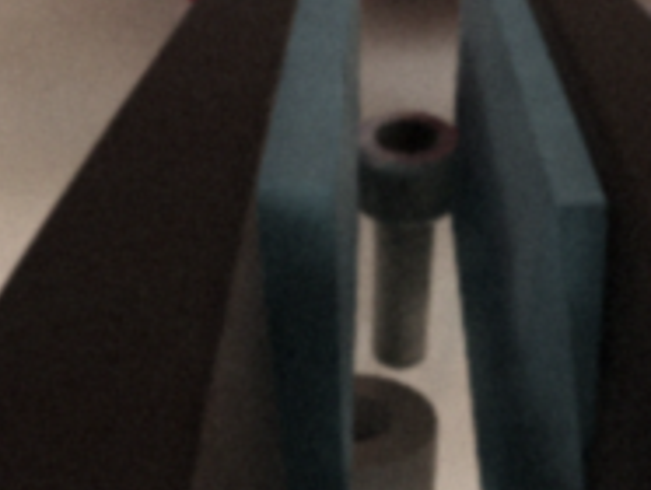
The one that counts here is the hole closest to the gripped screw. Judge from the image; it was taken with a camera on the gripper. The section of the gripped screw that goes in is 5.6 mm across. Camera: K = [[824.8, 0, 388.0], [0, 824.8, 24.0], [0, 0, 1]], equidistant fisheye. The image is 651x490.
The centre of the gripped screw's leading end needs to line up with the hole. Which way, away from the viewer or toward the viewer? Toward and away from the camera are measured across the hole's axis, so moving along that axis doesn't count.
Toward
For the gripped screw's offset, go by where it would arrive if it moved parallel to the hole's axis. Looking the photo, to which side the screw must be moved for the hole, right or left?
Left
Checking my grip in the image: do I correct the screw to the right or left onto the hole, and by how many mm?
Left, 4.6 mm
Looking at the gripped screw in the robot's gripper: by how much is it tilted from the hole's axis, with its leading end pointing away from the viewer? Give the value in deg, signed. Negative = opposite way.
16
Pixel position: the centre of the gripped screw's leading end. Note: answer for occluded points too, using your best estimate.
(399, 353)
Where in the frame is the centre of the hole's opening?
(351, 417)
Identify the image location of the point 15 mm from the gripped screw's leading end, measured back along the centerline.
(403, 239)
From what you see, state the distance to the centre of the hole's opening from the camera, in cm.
8.0 cm
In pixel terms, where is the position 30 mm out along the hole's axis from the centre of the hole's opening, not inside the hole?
(351, 109)
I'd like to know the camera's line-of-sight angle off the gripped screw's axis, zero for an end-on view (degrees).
44
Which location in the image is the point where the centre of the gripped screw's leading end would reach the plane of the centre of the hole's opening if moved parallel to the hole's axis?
(398, 374)
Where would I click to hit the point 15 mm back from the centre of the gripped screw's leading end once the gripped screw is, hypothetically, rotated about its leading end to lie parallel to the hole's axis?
(402, 217)
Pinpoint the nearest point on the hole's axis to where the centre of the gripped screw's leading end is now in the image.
(351, 394)
